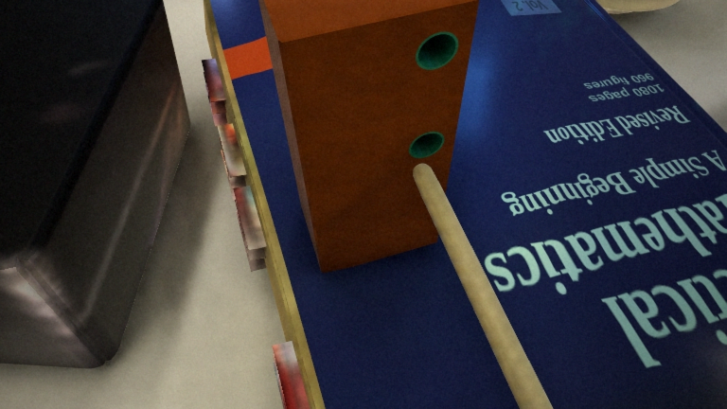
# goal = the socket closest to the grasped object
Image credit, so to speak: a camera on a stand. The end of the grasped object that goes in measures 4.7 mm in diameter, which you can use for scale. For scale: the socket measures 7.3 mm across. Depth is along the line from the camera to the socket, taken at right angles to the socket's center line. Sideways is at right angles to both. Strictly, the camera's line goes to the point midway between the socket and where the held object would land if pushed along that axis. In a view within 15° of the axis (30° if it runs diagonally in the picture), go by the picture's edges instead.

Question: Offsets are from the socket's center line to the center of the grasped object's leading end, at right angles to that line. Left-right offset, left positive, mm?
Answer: 4 mm

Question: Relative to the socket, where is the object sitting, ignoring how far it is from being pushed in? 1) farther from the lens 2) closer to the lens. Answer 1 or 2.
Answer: 1
